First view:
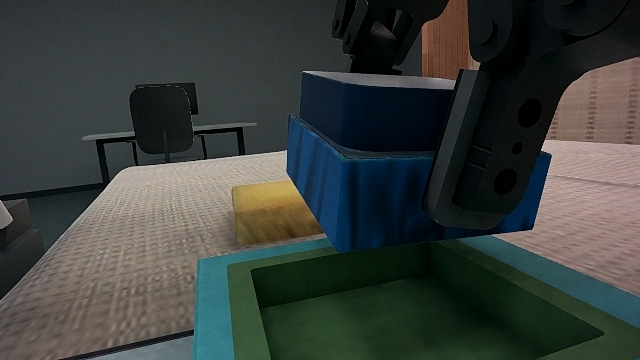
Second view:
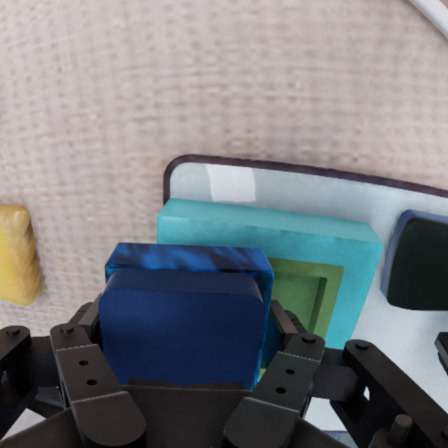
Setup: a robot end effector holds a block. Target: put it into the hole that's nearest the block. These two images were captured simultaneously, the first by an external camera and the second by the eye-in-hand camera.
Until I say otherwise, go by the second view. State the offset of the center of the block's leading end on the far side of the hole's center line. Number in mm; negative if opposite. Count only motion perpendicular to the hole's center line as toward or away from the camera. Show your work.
The second view: leading end at x=189, y=307, hole at x=253, y=323
The first view: leading end at x=392, y=198, hole at x=388, y=297
Let g be the gap along the axis, d the offset away from the second view's camera, and s the offset to the right in the second view
s ≈ -33.6 mm
In the second view it looks -6.4 mm out along the axis: 0.63 g + 0.77 d + 0.11 s = -6.4
In the first view it looks 33.3 mm out along the axis: 0.89 g - 0.19 d - 0.43 s = 33.3
Solving: g = 17.4 mm, d = -17.7 mm
Answer: -17.7
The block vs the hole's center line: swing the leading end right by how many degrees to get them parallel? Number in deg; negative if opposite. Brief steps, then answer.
Leading end at x=189, y=307
30 mm back along its center line: x=188, y=346
If it were straight, that would be at x=176, y=350
The difference has a component of 12.1 px right
At about 2.46 px/mm, that's 12.1 / 2.46 = 4.9 mm
Its back end leans asin(4.9 / 30) = 9° that way, so its leading end points left
Answer: 9
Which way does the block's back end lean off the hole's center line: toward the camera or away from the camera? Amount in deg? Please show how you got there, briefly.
Leading end at x=189, y=307
30 mm back along its center line: x=188, y=346
If it were straight, that would be at x=176, y=350
The difference has a component of 5.0 px toward the camera
At about 1.75 px/mm, that's 5.0 / 1.75 = 2.9 mm
Its back end leans asin(2.9 / 30) = 6° that way, so its leading end points away from the camera
Answer: Toward, 6°
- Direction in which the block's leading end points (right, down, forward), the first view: [-0.06, 0.95, 0.31]
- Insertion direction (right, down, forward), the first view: [0.07, 0.98, 0.18]
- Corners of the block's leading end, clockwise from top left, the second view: x=117, y=240, x=268, y=248, x=248, y=361, x=123, y=354
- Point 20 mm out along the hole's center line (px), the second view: x=252, y=348
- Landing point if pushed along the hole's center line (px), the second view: x=195, y=287
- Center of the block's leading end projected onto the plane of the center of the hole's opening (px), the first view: x=393, y=246
